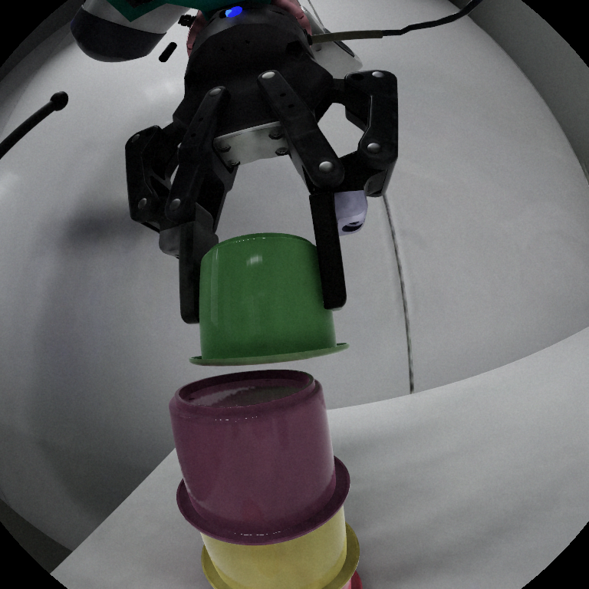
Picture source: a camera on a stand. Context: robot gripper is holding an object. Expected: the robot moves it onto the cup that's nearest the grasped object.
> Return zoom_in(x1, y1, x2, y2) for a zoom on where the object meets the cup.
zoom_in(120, 100, 460, 440)
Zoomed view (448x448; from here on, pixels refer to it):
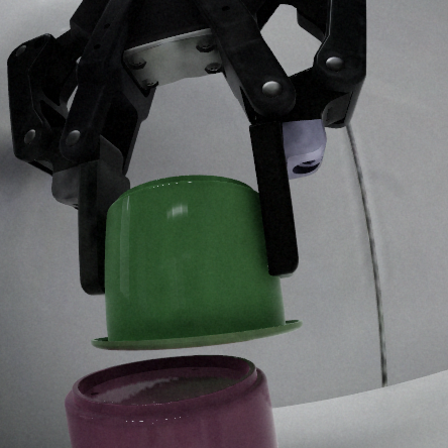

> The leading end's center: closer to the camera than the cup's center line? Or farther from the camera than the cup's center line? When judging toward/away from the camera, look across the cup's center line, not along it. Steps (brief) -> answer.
Leading end at (197, 339), cup at (163, 374)
Gap along the axis ≈ 5.7 mm
Pushed straight on, it lands at (200, 360)
Its miss has a component of 9.3 px farther from the camera
Scale that way ≈ 0.89 px/mm
Offset = 9.3 / 0.89 = 10.4 mm
Final answer: farther

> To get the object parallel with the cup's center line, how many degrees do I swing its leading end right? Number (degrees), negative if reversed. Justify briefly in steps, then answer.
Leading end at (197, 339)
30 mm back along its center line: (187, 228)
If it were straight, that would be at (185, 225)
The difference has a component of 2.8 px right
At about 3.71 px/mm, that's 2.8 / 3.71 = 0.8 mm
Its back end leans asin(0.8 / 30) = 2° that way, so its leading end points left
Final answer: +2

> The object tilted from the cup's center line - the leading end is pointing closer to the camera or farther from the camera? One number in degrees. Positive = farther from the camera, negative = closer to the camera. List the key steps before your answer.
If it were straight, the object would be seen about 82° from end-on
It's seen about 87° from end-on
Its back end leans 87 - 82 = 5° farther from the camera, so its leading end points closer to the camera
Final answer: -5

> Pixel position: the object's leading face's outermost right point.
(296, 327)

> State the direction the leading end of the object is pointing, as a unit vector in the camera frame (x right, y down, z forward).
[0.10, 0.98, -0.18]
